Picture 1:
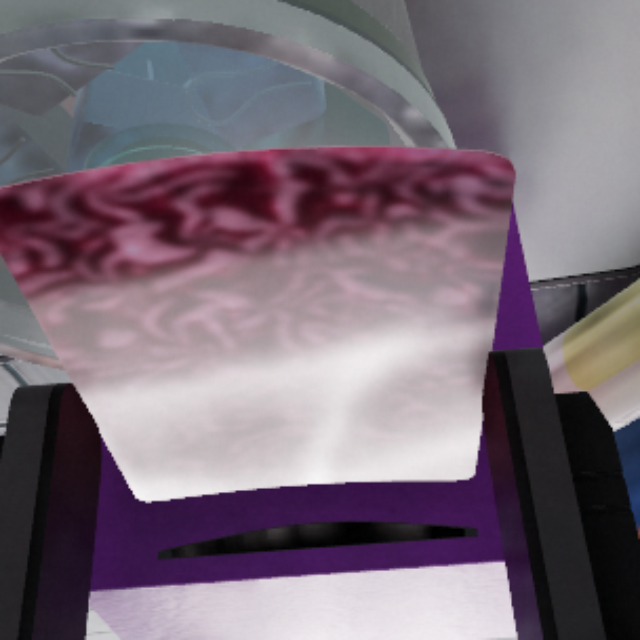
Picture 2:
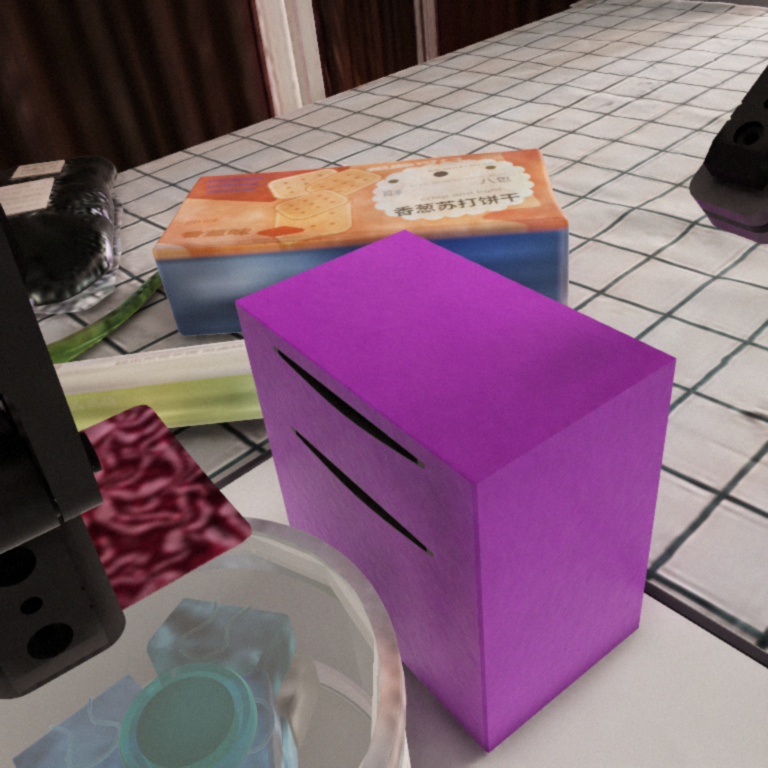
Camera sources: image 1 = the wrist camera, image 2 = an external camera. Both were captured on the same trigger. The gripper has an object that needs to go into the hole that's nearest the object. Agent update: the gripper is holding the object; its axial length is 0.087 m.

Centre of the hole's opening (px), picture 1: (316,535)
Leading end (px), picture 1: (306,487)
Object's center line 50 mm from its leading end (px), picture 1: (277,339)
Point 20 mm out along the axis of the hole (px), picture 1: (308,499)
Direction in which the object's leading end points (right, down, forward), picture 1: [0.06, 0.65, 0.76]
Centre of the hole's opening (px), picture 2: (341,406)
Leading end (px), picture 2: (196,462)
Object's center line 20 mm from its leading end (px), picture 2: (107,508)
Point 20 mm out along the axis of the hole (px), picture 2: (268,444)
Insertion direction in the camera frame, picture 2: [0.80, -0.42, 0.43]
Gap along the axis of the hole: 36.4 mm
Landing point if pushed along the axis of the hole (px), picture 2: (336,390)
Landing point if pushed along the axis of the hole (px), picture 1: (322,555)

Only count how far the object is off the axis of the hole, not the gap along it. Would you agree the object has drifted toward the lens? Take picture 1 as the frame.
Yes

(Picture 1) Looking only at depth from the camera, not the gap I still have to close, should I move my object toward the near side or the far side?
Toward the far side.

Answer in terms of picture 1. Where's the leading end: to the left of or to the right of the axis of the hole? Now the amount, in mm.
Right, 0.1 mm

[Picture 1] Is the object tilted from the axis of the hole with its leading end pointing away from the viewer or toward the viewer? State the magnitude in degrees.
Toward, 1 degree
